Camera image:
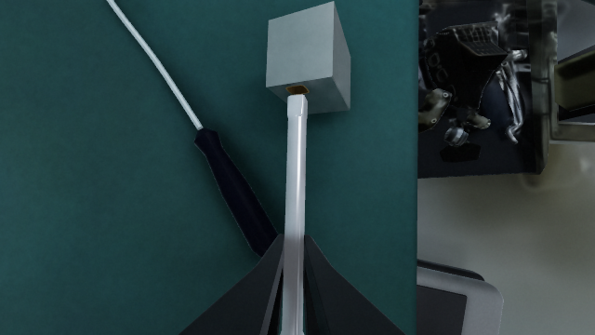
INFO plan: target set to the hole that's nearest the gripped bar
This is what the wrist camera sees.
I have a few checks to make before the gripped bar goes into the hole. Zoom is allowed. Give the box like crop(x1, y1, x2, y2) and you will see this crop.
crop(250, 60, 360, 170)
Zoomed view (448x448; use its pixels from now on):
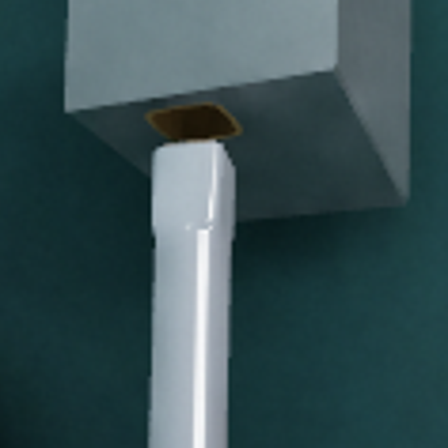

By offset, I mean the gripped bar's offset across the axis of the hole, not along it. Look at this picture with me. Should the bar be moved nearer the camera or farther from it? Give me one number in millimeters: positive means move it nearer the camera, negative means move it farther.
-8 mm

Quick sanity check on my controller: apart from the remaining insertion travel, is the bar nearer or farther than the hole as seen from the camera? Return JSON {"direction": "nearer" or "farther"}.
{"direction": "nearer"}

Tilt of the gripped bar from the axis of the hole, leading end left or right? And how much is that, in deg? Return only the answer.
0°

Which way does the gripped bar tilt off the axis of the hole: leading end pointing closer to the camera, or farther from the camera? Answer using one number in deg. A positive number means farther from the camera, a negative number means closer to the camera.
4

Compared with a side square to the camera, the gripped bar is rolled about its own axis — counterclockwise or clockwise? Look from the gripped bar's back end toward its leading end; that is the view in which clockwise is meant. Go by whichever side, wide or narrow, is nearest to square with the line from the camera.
counterclockwise
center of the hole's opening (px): (194, 123)
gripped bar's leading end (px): (195, 153)
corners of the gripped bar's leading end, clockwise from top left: (151, 141), (220, 133), (236, 165), (171, 171)
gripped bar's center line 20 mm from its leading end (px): (191, 295)
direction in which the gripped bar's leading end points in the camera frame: [0.02, -0.99, 0.13]
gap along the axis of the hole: 8 mm
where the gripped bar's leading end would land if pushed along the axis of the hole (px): (196, 99)
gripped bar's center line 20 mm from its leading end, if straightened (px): (190, 298)
